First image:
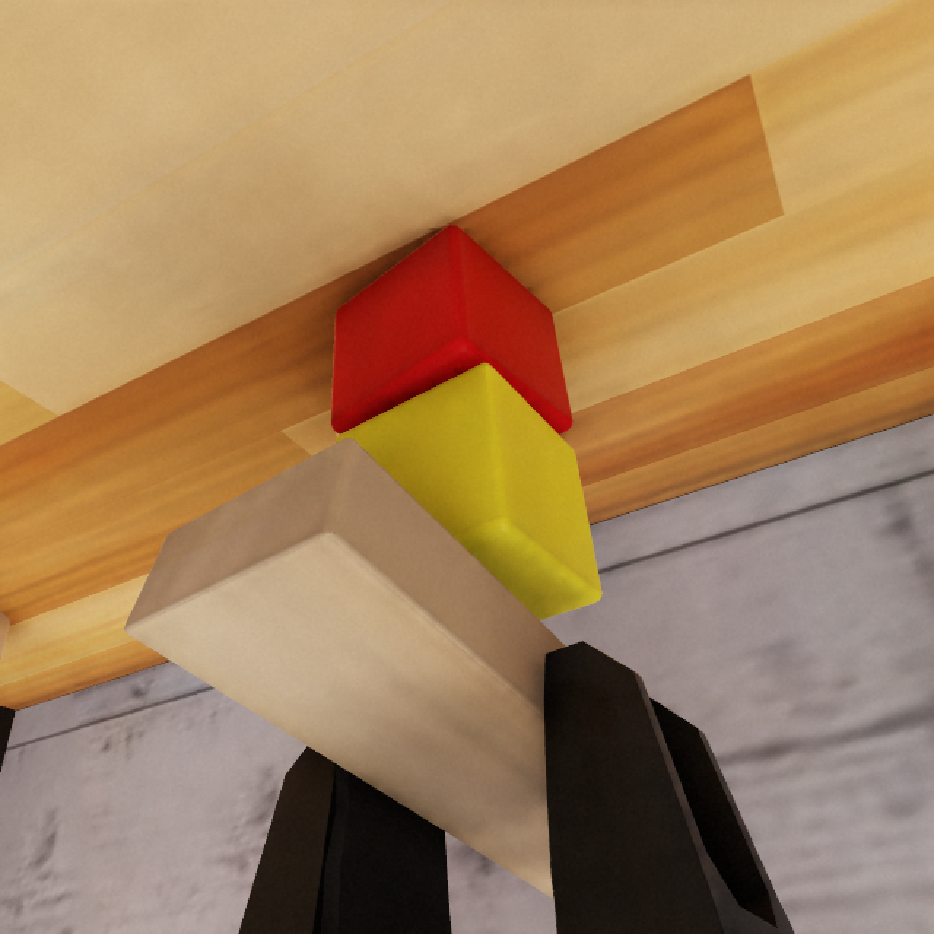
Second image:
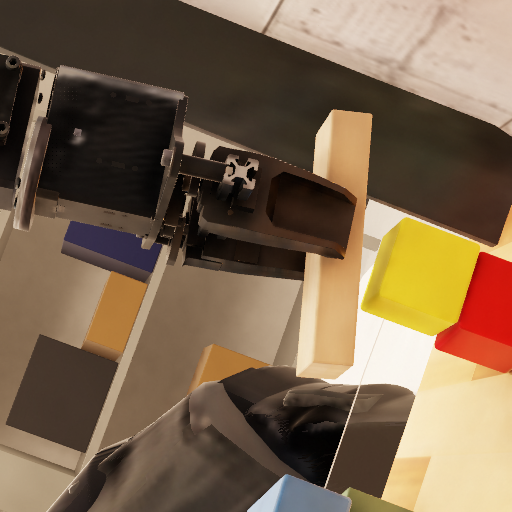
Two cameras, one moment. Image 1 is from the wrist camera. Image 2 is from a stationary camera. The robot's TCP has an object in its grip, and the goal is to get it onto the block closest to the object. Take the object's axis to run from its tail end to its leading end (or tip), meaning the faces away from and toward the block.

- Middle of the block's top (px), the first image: (473, 599)
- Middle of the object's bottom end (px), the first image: (479, 675)
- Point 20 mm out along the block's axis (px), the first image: (485, 736)
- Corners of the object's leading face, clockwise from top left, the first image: (164, 532), (351, 431), (705, 778), (552, 816)
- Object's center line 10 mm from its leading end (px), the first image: (477, 741)
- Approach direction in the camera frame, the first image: [-0.08, -0.82, 0.57]
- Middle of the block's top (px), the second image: (380, 263)
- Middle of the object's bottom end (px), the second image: (354, 247)
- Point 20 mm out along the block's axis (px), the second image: (327, 243)
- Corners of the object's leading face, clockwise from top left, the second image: (373, 113), (354, 366), (335, 380), (354, 138)
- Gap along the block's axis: 10.9 mm
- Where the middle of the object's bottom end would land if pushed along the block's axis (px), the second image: (383, 258)
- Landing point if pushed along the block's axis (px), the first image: (472, 605)
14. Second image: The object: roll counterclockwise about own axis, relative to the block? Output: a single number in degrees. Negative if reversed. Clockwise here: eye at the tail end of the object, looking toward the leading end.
1
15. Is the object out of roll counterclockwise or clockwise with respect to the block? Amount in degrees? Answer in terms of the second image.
Counterclockwise, 1°
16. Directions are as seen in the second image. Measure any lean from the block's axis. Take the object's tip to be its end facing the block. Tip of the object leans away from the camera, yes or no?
Yes
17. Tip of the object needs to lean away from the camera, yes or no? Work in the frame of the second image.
No
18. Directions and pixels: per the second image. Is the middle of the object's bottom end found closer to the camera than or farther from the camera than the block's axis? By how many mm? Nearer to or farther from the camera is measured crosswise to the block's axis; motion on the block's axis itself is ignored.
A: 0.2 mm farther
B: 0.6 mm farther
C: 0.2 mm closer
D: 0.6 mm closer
D
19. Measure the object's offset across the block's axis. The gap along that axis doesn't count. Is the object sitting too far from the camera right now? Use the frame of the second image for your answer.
No
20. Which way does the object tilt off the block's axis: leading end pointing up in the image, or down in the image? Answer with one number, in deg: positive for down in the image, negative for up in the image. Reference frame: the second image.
-13
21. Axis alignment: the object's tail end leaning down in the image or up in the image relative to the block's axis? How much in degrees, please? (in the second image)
Down, 13°
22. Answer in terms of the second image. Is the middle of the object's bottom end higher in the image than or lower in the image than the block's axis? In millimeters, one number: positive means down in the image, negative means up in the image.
-2.0
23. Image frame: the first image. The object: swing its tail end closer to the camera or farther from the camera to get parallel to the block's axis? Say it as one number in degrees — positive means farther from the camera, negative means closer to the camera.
12
